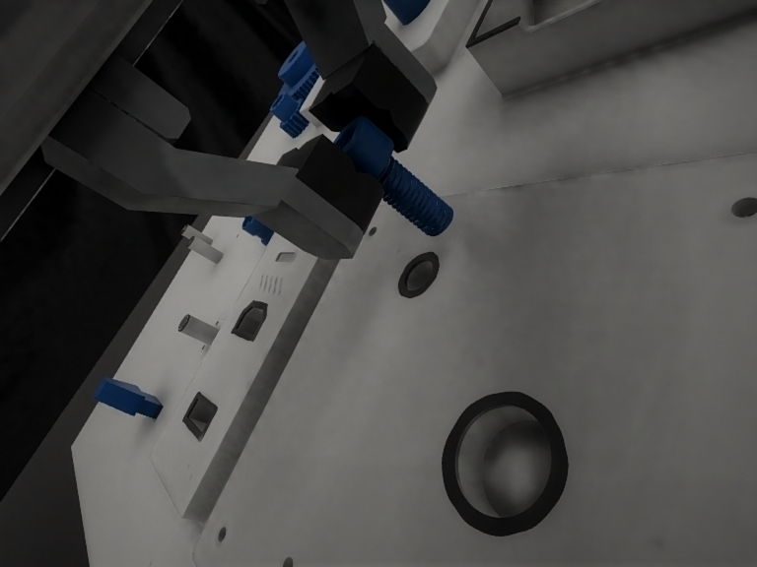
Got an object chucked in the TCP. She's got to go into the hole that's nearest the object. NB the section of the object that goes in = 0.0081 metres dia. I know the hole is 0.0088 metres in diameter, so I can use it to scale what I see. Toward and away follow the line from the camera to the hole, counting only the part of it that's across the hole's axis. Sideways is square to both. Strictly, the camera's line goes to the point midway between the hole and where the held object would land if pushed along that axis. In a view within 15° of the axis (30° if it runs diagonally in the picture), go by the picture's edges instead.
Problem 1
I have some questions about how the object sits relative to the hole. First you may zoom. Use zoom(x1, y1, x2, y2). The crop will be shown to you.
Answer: zoom(260, 110, 550, 400)
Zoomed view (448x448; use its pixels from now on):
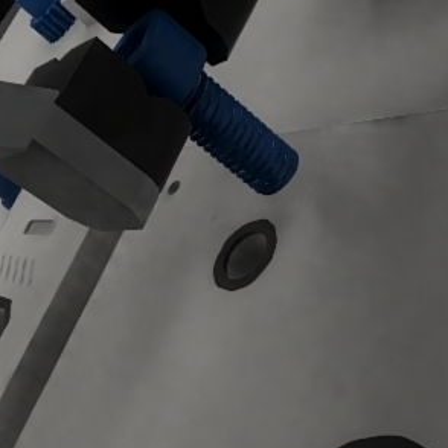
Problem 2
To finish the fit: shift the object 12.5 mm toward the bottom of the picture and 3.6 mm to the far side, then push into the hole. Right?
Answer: No. Tilt the object's tail end 5° to the near side, pivoting on its leading end. Then make that move, and push it straight in.
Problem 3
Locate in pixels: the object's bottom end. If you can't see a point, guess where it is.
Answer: (277,173)
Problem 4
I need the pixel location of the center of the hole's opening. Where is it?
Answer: (244,254)
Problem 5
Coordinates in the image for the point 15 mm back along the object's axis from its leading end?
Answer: (203,111)
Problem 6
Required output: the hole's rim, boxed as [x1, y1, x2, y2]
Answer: [223, 230, 266, 279]
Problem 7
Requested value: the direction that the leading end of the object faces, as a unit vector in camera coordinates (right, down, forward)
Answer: [0.73, 0.49, 0.47]
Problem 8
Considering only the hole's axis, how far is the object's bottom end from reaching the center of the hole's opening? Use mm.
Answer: 7.6 mm
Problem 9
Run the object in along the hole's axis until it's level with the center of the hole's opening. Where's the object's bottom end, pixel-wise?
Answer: (308,201)
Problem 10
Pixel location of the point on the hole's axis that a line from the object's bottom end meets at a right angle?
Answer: (212,230)
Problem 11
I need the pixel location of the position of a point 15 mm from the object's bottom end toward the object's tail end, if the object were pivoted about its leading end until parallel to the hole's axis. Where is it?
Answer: (209,110)
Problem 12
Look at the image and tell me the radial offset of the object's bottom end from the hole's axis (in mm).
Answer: 13.0
